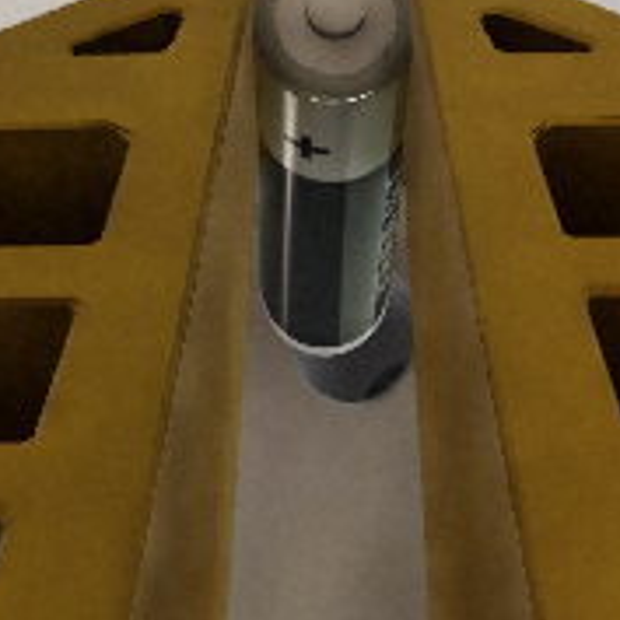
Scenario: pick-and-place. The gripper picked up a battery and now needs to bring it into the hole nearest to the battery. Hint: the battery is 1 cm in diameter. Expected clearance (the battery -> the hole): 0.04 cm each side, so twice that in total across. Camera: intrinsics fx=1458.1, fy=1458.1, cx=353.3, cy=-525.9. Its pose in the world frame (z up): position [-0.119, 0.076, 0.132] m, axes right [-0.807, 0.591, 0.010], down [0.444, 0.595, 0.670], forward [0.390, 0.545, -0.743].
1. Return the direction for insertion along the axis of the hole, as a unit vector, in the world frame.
[0.41, 0.91, 0.00]
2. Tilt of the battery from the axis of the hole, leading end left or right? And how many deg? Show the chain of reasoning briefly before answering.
Leading end at [324, 288]
30 mm back along its center line: [331, 114]
If it were straight, that would be at [220, 122]
The difference has a component of 108.5 px right
At about 15.13 px/mm, that's 108.5 / 15.13 = 7.2 mm
Its rear end leans asin(7.2 / 30) = 14° that way, so its leading end points left
Answer: 14° left
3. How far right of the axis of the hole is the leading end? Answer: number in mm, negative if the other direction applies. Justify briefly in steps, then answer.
Leading end at [324, 288], hole at [354, 331]
Gap along the axis ≈ 16.2 mm
Pushed straight in, it lands at [367, 356]
Its miss has a component of 12.8 px right
Scale that way ≈ 11.43 px/mm
Offset = 12.8 / 11.43 = 1.1 mm
Answer: 1.1
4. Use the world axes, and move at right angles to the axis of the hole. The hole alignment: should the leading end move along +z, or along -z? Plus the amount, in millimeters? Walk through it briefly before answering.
Move right ≈ -1.1 mm, along [-0.91, 0.41, 0.01]
Move down in the image ≈ -2.0 mm, along [0.01, 0.00, 1.00]
z: -1.1 × 0.01 + -2.0 × 1.0 = -2.0 mm
Answer: 2.0 mm -z
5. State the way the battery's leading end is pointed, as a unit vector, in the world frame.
[0.61, 0.79, 0.00]
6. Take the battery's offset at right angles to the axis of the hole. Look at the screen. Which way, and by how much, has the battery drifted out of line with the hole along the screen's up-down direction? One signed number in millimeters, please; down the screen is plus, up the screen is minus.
+2.0 mm
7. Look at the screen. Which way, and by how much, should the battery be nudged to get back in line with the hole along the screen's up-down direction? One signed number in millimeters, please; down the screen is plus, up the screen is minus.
-2.0 mm
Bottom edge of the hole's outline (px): [354, 402]
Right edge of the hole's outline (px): [416, 327]
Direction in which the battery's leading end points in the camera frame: [-0.03, 0.75, 0.67]
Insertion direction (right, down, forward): [0.21, 0.72, 0.66]
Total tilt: 14°
